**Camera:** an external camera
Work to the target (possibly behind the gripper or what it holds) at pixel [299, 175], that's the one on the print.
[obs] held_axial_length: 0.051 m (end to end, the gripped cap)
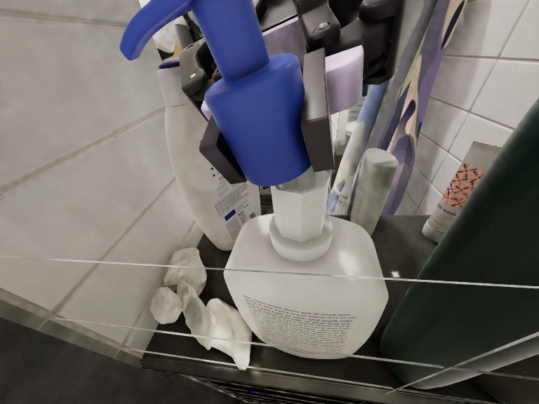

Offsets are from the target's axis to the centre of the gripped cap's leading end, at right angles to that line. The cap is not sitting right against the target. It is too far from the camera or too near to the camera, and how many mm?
Too far from the camera, by 1.2 mm.
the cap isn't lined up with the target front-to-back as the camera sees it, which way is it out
back, away from the camera
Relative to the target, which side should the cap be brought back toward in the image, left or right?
Right
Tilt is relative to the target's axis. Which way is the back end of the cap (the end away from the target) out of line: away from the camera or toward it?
Toward it
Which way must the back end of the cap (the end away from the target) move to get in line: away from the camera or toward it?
Away from the camera
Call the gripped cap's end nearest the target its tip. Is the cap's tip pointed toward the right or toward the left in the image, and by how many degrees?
Toward the right, 12°
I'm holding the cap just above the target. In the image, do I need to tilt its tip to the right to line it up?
No
